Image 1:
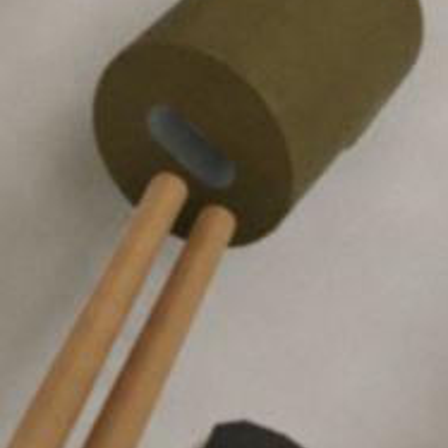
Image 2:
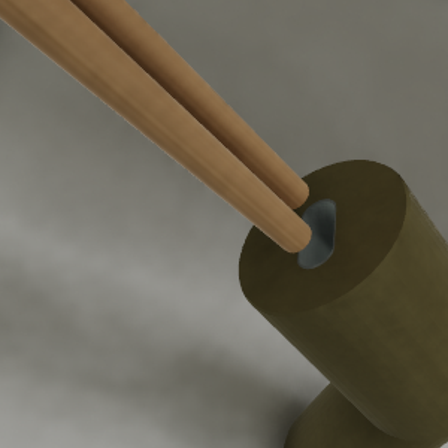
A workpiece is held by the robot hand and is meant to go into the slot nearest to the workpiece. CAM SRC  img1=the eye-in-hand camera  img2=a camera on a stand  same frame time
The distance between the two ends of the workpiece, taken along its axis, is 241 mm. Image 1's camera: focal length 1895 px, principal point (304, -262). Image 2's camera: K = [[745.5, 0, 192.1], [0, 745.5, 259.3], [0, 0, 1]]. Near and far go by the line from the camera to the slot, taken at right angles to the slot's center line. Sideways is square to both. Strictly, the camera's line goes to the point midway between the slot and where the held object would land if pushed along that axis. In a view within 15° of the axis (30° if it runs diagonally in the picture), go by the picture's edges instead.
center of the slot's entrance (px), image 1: (189, 147)
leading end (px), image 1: (196, 199)
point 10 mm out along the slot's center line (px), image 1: (150, 186)
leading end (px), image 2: (299, 219)
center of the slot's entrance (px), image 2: (317, 232)
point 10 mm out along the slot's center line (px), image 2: (283, 193)
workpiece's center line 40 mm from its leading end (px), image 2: (116, 52)
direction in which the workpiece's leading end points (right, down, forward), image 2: [0.60, 0.42, 0.68]
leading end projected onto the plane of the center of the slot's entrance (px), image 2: (328, 254)
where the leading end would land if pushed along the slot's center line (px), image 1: (229, 164)
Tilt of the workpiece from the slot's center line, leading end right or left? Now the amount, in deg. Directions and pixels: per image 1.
left, 12 degrees
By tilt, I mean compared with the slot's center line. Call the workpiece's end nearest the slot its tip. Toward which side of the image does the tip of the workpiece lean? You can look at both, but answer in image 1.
Left
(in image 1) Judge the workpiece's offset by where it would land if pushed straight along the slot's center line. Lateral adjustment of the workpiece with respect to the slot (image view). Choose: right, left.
Left
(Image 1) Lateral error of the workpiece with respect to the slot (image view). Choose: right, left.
Right
